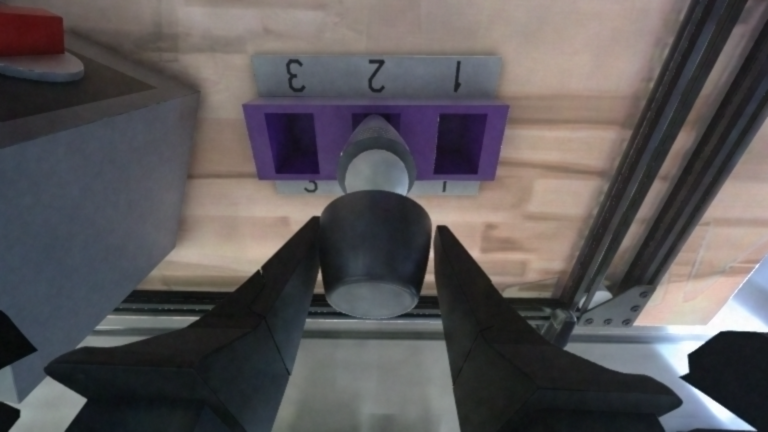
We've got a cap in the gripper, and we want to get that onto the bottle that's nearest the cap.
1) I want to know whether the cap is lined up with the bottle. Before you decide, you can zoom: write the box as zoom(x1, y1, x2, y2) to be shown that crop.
zoom(280, 140, 490, 350)
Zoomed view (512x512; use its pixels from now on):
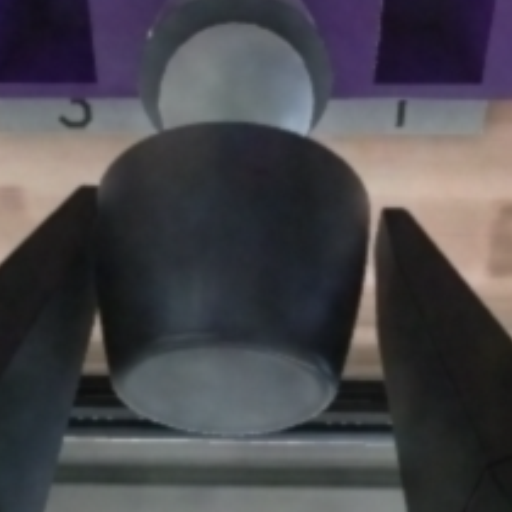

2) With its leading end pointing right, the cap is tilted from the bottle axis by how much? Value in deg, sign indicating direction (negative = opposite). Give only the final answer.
1

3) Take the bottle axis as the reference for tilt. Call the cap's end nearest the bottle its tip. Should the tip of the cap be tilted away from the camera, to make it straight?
Yes

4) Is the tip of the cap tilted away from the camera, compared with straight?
No

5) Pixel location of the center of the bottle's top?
(235, 136)

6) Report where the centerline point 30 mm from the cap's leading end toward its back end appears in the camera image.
(222, 386)

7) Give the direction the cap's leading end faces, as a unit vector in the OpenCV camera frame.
[0.03, -0.76, 0.65]

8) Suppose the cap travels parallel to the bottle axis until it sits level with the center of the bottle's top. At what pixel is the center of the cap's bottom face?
(236, 137)

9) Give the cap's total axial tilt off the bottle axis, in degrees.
19°
